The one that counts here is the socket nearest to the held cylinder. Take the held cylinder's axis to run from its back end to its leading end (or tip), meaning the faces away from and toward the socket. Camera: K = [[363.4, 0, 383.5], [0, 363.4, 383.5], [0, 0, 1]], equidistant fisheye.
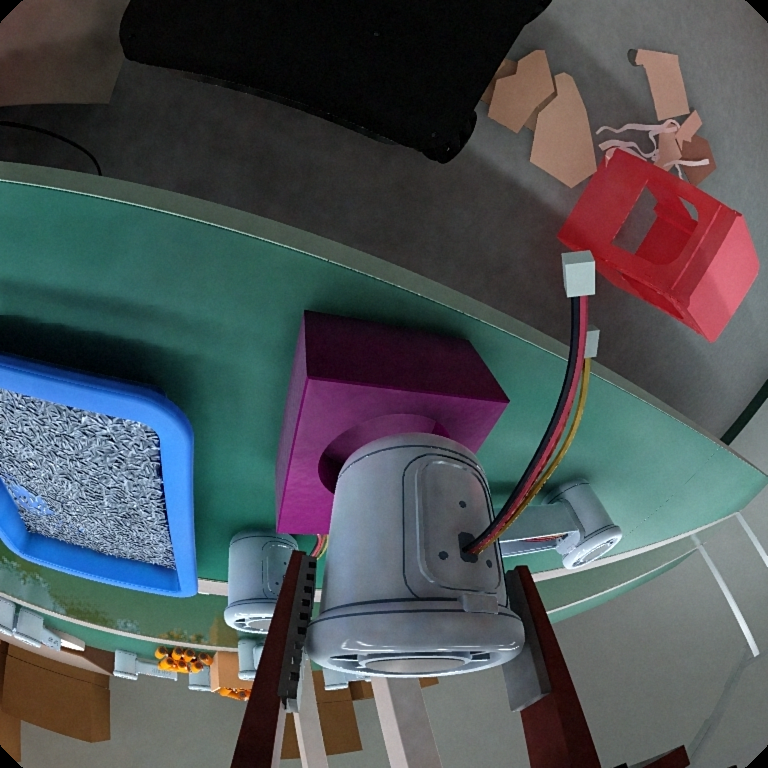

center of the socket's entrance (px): (386, 464)
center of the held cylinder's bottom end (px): (411, 478)
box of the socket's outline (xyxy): [317, 414, 451, 502]
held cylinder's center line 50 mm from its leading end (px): (414, 619)
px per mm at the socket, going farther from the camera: 1.6
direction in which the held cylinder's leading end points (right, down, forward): [0.03, -0.60, 0.80]
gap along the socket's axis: 12.6 mm
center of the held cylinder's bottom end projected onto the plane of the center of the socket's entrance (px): (403, 451)
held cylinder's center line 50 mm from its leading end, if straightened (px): (454, 615)
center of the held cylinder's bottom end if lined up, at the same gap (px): (394, 491)
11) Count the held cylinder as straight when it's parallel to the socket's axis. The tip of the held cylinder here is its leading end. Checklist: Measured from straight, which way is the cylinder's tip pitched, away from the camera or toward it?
The tip is pitched 5° away from the camera.
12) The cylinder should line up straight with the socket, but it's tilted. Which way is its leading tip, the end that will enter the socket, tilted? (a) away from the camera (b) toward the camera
a
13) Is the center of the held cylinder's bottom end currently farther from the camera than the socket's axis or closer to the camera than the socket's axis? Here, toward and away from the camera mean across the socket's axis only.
closer
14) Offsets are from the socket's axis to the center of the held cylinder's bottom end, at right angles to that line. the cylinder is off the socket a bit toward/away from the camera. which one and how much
toward, 4.8 mm
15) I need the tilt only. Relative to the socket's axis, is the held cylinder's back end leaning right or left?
left
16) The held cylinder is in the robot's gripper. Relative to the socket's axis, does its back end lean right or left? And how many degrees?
left, 12°
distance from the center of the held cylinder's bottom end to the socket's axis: 8.6 mm
